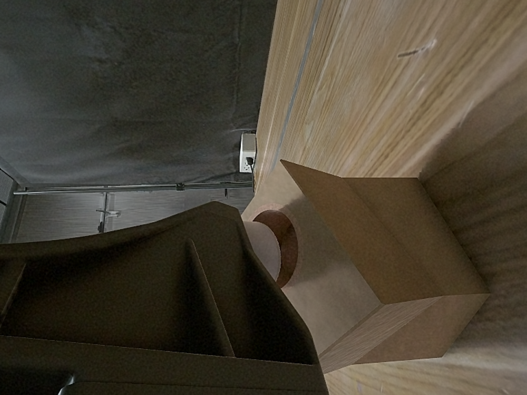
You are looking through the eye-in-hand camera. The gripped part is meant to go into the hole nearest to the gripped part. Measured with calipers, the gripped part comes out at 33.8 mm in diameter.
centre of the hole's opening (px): (268, 249)
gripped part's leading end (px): (255, 257)
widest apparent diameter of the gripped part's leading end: 73 px
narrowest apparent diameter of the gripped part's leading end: 48 px
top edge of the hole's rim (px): (269, 209)
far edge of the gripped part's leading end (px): (233, 256)
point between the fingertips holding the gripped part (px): (203, 235)
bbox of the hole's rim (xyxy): [243, 209, 298, 291]
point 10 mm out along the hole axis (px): (251, 249)
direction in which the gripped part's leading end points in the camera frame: [0.73, 0.09, 0.68]
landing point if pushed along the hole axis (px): (258, 257)

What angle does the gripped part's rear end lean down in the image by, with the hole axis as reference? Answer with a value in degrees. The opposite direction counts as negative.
3

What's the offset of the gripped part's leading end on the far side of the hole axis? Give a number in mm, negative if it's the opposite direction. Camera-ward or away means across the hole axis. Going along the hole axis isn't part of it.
6.4

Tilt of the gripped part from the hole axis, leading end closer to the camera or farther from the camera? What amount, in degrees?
2° farther
